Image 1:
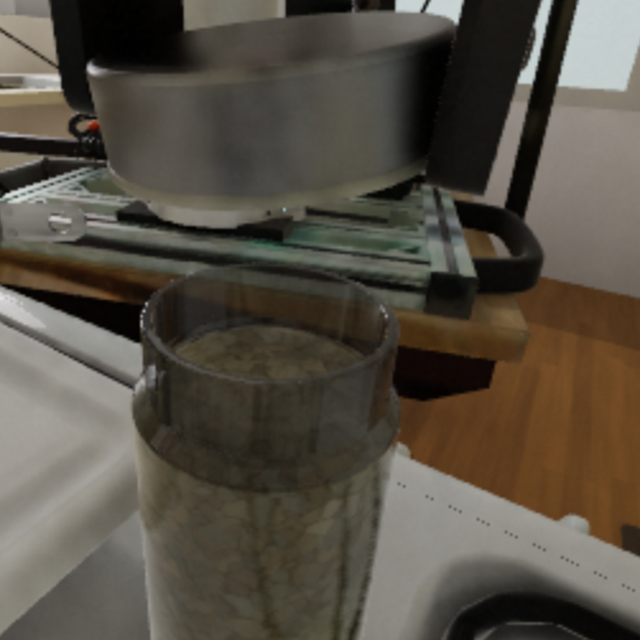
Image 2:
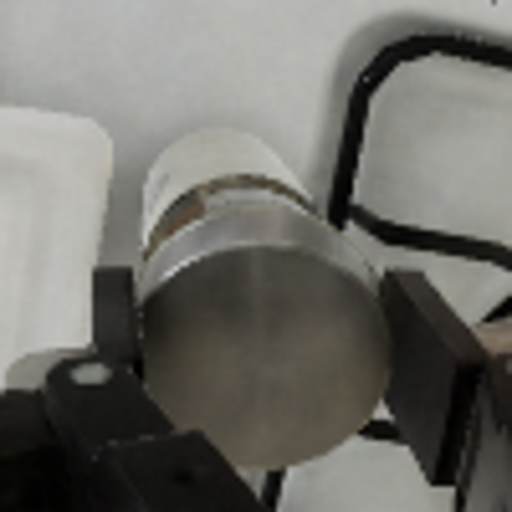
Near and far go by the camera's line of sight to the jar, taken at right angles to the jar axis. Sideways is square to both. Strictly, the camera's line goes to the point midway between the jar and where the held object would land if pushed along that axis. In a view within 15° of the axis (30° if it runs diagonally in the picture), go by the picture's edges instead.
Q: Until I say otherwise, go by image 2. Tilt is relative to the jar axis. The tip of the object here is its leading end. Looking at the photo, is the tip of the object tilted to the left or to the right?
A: To the right.

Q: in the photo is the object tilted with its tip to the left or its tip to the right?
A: right

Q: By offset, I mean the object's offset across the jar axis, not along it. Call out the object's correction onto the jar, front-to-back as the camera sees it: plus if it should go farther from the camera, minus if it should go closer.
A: +2 mm

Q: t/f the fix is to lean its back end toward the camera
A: true
